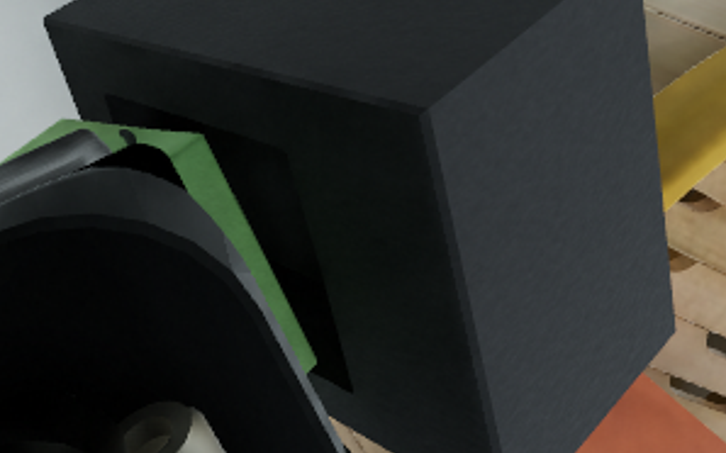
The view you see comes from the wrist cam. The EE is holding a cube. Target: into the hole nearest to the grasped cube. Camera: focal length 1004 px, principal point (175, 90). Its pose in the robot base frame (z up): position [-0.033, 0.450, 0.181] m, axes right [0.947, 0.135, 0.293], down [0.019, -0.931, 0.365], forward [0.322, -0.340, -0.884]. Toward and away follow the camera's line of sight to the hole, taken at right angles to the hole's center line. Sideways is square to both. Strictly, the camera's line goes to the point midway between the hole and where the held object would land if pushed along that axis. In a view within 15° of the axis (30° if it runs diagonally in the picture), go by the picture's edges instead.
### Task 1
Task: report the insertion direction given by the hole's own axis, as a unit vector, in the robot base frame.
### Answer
[0.84, 0.39, -0.38]
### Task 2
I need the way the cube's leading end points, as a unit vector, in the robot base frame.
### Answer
[0.80, 0.44, -0.40]
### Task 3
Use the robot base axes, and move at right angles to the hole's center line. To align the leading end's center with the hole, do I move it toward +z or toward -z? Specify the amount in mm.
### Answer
2.2 mm +z
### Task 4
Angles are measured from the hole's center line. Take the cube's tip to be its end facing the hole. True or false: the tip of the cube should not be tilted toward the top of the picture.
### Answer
True
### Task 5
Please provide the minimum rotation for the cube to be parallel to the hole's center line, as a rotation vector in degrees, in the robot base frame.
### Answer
[-1, -2, -3]
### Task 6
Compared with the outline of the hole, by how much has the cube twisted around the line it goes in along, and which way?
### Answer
Anticlockwise, 10°.
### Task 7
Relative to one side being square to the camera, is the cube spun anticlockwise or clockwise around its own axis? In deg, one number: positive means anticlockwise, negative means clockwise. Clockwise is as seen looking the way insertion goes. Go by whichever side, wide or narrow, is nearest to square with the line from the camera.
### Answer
-29
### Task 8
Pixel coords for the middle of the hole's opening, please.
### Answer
(223, 237)
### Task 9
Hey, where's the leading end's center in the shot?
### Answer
(185, 231)
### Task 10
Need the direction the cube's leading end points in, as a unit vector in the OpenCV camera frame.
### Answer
[0.70, -0.54, 0.46]
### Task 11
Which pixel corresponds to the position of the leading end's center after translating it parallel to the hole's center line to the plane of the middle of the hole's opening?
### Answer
(206, 215)
